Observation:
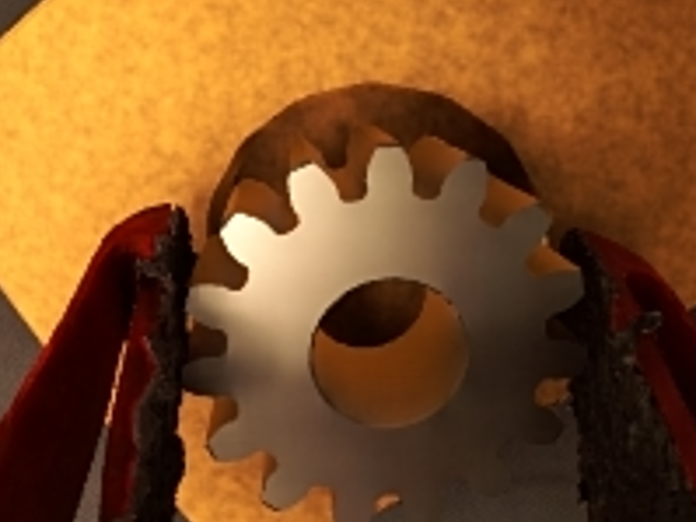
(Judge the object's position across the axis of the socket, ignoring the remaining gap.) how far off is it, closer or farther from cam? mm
farther, 3.2 mm

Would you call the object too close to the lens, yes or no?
No

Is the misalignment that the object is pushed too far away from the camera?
Yes

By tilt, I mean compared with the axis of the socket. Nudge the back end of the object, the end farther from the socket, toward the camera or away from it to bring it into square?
Away from it

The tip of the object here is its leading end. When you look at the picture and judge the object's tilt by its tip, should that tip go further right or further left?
The tip should go further right.

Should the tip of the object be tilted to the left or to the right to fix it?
The tip should be tilted to the right.

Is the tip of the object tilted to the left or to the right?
The tip is tilted to the left.
